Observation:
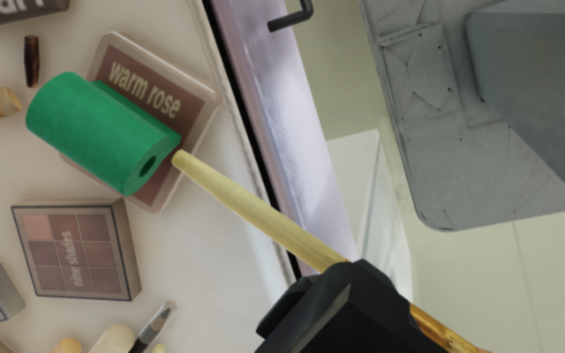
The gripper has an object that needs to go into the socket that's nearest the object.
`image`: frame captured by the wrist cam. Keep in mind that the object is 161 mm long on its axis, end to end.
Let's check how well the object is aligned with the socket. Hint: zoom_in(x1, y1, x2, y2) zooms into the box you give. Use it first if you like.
zoom_in(130, 100, 280, 250)
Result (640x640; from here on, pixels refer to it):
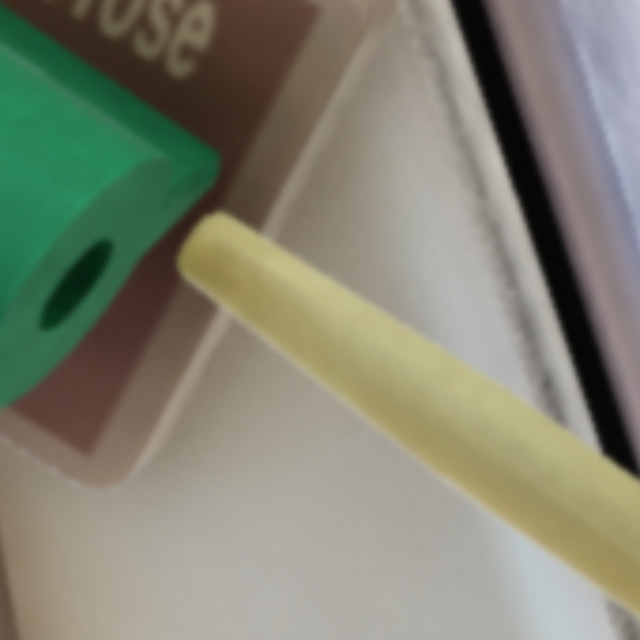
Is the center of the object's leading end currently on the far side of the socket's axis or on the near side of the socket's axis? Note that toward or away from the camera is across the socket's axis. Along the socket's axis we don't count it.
far side
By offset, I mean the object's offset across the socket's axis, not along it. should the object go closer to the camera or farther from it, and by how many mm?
closer to the camera, 3.9 mm
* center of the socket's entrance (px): (76, 284)
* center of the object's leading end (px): (194, 237)
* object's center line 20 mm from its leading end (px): (368, 355)
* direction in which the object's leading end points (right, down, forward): [-0.83, -0.56, 0.00]
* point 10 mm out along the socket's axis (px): (165, 346)
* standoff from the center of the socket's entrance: 0.53 cm
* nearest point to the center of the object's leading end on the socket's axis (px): (124, 317)
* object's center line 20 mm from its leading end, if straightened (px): (367, 356)
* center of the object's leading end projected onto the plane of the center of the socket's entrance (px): (147, 206)
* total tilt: 0 deg
